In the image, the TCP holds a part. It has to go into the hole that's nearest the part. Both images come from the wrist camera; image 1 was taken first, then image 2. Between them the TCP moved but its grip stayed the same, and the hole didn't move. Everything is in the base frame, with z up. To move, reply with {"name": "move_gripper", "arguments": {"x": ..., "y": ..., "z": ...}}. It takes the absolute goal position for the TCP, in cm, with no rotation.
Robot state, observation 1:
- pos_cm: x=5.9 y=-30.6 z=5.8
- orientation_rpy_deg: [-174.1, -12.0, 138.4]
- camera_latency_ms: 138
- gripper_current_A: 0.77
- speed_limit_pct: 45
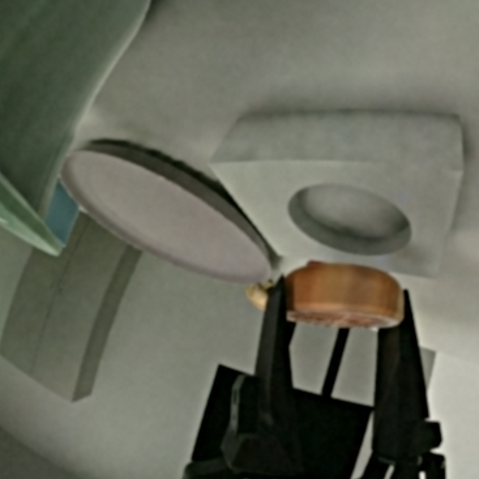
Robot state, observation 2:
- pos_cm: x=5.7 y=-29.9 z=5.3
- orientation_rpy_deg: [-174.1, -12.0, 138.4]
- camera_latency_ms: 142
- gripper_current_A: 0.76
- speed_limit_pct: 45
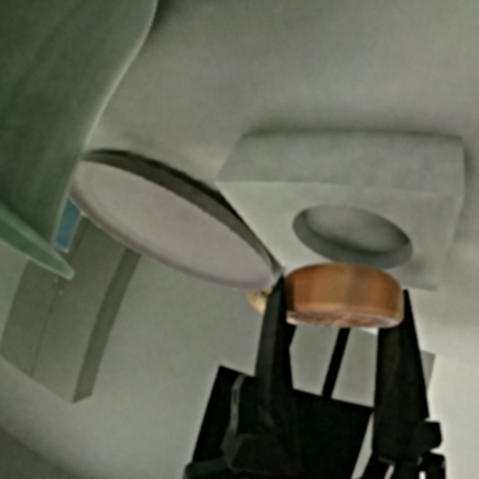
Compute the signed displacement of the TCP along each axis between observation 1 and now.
x=-0.2 y=0.7 z=-0.5
